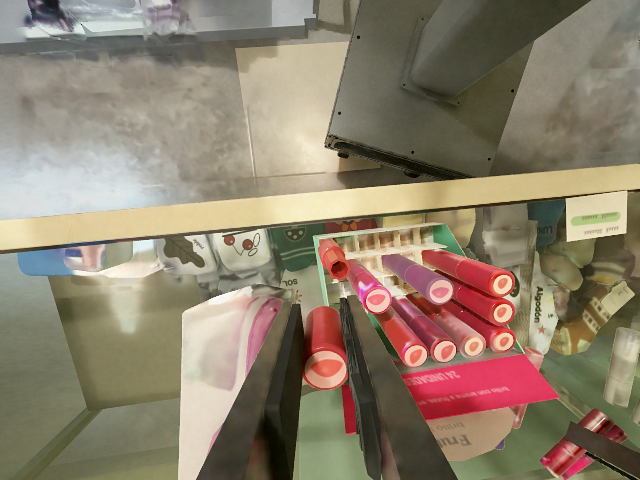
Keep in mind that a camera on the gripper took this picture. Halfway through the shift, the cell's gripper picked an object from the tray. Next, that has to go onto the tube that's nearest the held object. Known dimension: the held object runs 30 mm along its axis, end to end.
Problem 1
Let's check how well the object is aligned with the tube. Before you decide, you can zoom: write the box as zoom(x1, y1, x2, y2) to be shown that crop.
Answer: zoom(220, 190, 410, 380)
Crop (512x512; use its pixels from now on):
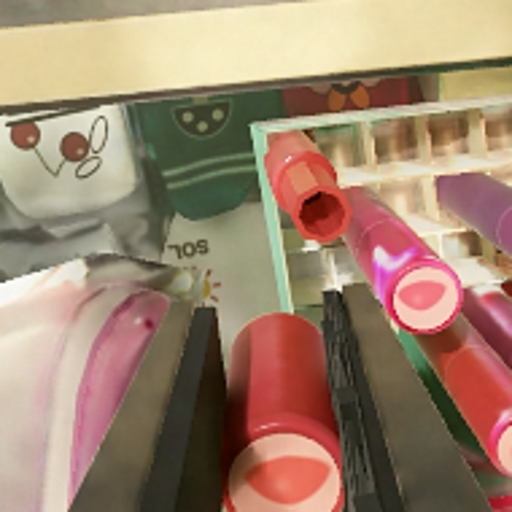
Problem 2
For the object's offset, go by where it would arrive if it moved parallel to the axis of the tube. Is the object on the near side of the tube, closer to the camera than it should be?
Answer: No
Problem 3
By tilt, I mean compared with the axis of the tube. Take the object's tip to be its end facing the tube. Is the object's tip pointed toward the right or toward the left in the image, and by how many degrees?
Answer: Toward the right, 4.1°
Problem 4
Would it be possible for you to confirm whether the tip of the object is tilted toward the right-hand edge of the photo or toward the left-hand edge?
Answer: It is tilted toward the right-hand edge.
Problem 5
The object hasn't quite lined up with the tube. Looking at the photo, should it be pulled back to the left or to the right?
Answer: It should be pulled back to the right.
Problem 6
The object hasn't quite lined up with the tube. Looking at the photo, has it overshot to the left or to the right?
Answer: It has overshot to the left.
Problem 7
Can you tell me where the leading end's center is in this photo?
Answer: (279, 357)
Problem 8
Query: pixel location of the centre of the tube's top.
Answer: (322, 214)
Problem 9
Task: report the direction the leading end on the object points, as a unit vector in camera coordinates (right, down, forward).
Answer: [0.00, -0.16, 0.99]
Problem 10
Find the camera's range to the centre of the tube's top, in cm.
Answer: 13.2 cm
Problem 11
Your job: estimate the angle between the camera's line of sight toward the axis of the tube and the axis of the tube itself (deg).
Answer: 18.5°
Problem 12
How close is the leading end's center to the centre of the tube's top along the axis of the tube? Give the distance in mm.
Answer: 26.4 mm
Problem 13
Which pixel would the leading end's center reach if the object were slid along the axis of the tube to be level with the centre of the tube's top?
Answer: (268, 294)
